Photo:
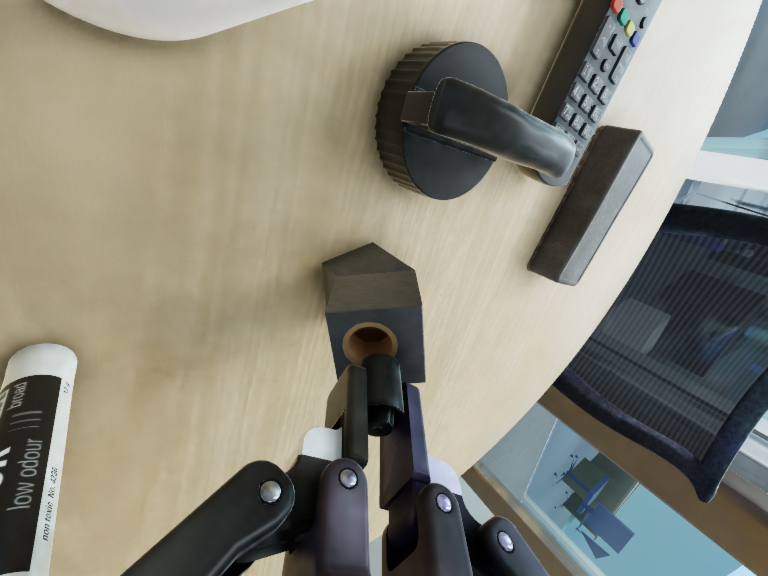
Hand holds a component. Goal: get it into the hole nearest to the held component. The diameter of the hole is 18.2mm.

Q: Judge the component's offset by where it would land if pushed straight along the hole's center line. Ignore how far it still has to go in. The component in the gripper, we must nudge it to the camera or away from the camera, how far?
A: To the camera, 5.2 mm.

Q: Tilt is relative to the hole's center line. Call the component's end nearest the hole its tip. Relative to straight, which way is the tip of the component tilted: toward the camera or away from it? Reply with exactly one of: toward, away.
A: toward

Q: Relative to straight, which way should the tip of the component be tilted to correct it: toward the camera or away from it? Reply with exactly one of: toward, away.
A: away

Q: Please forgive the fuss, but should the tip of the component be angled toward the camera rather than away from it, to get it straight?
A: No

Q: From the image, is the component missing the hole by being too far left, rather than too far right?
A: No

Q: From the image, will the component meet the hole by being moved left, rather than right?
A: Yes

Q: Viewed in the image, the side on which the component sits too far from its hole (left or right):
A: Right
